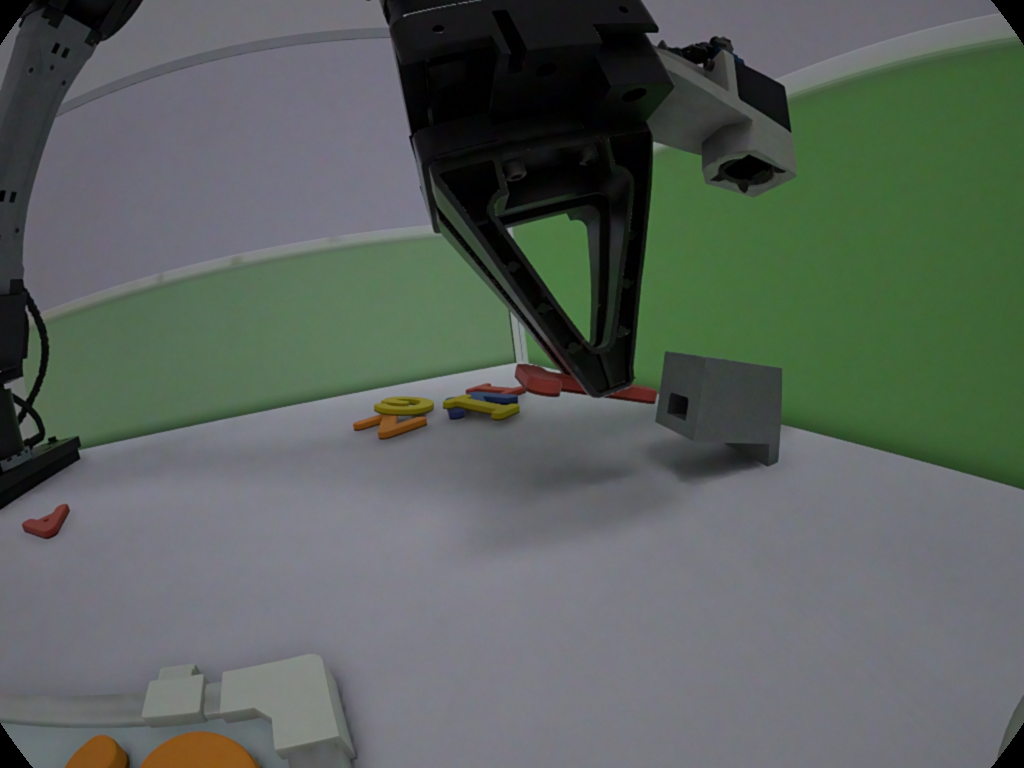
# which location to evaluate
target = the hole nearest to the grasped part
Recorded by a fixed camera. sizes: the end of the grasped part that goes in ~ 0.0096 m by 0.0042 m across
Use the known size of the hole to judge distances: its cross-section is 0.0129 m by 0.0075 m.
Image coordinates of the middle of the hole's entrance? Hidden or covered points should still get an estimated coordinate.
(677, 405)
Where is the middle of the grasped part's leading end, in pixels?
(655, 395)
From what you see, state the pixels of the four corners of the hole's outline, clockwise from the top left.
(670, 391), (689, 398), (685, 421), (667, 413)
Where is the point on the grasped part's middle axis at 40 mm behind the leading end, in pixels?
(533, 378)
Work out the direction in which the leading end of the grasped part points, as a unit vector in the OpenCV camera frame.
[0.98, 0.14, 0.14]
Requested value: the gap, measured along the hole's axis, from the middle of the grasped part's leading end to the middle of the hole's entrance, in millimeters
10.4 mm
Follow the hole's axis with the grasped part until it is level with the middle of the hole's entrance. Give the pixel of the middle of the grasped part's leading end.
(682, 398)
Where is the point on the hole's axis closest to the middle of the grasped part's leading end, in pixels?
(650, 403)
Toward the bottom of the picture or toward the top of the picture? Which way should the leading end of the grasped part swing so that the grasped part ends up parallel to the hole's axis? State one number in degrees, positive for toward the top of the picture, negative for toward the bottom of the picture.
3
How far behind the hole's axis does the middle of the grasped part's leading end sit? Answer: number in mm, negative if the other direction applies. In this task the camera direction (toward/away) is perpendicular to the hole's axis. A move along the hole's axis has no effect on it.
-2.6
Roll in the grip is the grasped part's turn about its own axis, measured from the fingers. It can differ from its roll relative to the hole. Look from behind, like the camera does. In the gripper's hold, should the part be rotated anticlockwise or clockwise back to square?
It should be rotated anticlockwise by 7 degrees.
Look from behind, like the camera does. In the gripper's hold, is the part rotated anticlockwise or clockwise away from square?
It's rotated clockwise by 7 degrees.
